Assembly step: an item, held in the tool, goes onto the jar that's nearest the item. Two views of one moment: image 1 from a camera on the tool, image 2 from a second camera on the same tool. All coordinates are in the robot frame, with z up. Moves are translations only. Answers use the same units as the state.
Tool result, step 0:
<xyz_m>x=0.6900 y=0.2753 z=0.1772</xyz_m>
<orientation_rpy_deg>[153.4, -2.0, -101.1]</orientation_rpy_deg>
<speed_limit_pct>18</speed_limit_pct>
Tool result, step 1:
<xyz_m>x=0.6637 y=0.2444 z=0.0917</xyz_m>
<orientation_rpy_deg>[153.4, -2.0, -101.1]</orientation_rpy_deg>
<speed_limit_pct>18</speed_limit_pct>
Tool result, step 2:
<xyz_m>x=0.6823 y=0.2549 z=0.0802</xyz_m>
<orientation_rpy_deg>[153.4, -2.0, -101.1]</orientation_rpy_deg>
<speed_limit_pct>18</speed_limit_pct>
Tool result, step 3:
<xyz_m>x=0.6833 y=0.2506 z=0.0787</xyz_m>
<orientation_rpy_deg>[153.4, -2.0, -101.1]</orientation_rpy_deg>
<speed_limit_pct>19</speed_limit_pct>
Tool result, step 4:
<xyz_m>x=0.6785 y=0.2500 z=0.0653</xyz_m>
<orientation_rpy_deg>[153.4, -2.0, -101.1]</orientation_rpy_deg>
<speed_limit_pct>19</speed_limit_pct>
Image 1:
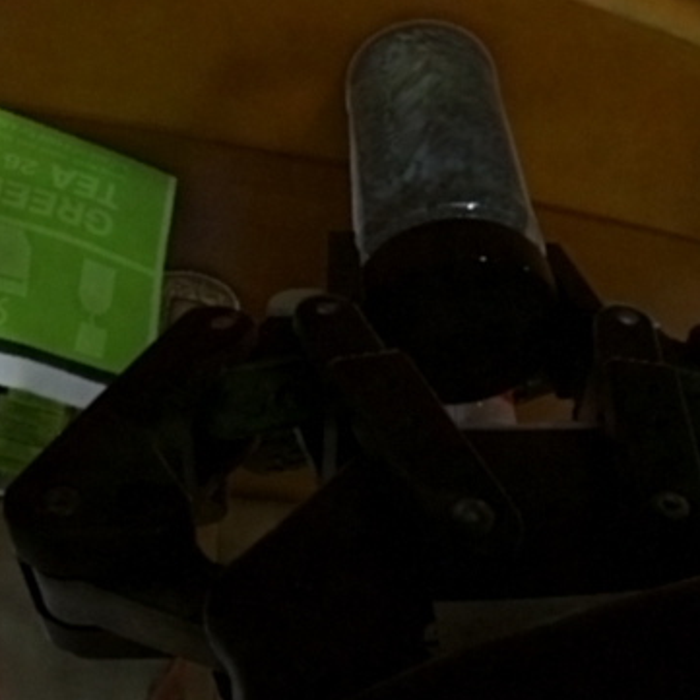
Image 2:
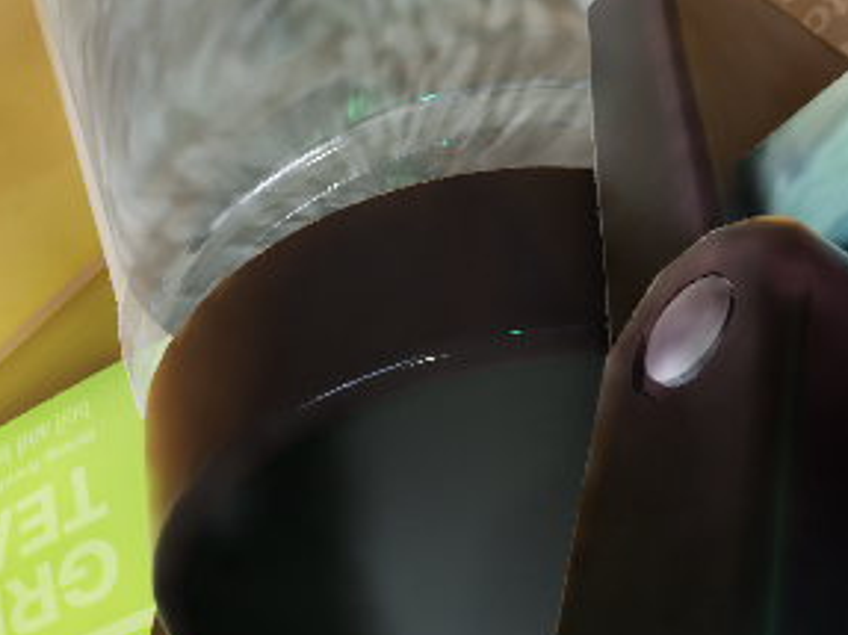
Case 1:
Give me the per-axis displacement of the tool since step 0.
x=-0.0115 y=-0.0253 z=-0.1119
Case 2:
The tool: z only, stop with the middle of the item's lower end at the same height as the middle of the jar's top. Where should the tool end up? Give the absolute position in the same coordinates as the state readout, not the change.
x=0.6785 y=0.2500 z=0.0586
